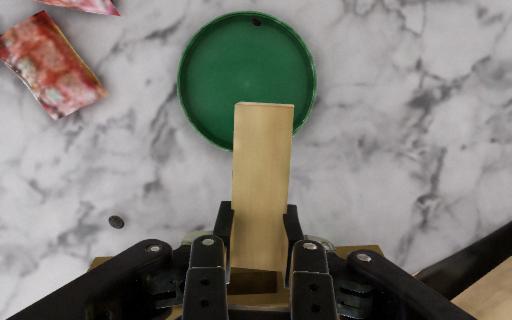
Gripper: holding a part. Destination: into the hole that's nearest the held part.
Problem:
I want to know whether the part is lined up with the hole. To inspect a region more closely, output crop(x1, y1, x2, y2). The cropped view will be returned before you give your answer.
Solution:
crop(100, 20, 400, 320)
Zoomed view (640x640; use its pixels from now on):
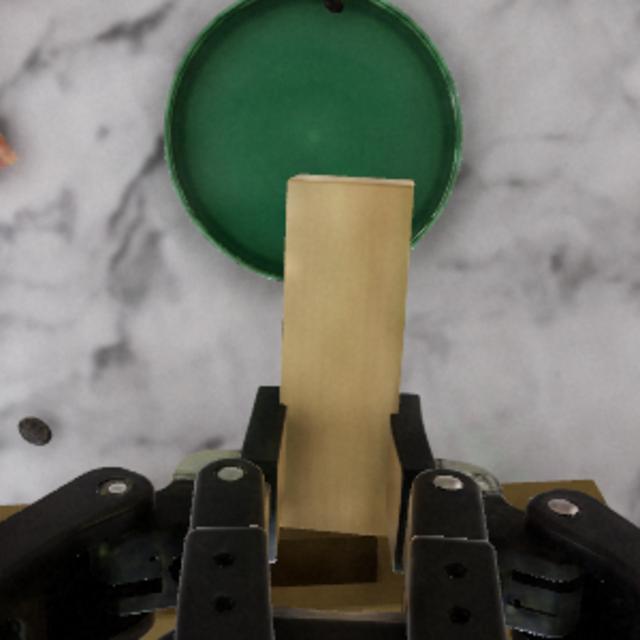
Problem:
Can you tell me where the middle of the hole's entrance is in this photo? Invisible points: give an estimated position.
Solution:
(321, 560)
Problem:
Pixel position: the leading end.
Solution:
(335, 516)
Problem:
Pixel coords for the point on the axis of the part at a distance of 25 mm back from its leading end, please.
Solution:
(340, 412)
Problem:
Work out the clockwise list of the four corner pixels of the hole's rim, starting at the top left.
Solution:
(265, 540), (376, 535), (382, 582), (262, 587)
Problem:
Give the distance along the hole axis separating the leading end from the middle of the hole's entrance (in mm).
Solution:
10
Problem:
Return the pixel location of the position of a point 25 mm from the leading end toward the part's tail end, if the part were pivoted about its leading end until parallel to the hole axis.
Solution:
(331, 420)
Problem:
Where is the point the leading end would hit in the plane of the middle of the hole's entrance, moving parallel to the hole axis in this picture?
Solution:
(336, 552)
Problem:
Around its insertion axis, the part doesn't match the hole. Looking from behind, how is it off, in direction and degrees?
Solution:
Clockwise by 8°
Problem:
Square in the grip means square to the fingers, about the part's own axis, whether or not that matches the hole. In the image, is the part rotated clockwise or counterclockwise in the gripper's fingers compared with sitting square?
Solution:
clockwise
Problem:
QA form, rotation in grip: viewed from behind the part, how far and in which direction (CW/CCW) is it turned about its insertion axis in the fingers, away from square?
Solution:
6° CW
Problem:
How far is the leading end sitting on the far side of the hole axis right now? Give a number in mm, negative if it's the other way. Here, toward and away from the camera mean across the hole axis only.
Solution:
2
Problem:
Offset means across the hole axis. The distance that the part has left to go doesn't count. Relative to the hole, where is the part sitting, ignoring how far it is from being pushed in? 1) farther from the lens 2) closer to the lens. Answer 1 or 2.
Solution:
1
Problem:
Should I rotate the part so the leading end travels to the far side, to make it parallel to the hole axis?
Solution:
Yes
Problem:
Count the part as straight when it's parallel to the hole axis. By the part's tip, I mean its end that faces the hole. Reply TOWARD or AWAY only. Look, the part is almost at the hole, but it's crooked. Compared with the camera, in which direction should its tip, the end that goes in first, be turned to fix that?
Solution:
AWAY
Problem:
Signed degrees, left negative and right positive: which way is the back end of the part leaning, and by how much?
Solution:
+5°
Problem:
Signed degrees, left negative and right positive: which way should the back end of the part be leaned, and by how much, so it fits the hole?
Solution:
-5°
